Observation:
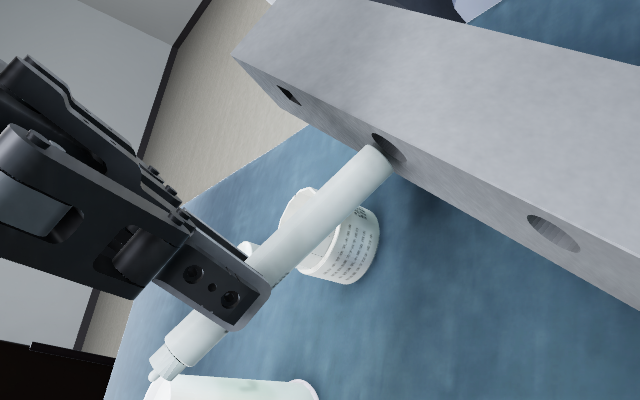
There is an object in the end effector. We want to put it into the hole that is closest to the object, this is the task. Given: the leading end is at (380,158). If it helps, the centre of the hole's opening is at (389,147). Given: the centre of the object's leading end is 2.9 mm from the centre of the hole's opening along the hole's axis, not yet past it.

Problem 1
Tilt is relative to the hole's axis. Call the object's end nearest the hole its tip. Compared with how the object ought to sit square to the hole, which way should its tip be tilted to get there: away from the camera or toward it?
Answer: Toward it

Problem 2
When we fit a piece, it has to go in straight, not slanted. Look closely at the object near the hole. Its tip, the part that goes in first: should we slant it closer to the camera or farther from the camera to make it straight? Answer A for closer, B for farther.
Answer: A

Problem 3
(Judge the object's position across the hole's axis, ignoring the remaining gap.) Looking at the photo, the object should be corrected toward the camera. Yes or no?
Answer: Yes

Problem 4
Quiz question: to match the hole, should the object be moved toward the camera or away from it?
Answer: Toward it

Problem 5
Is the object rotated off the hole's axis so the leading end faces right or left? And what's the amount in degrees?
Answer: right, 7°
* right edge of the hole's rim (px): (406,162)
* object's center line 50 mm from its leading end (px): (287,247)
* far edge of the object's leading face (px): (377,161)
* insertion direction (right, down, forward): [0.64, -0.77, 0.06]
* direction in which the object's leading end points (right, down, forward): [0.72, -0.69, 0.10]
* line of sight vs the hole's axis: 78°
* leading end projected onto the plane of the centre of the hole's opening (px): (385,152)
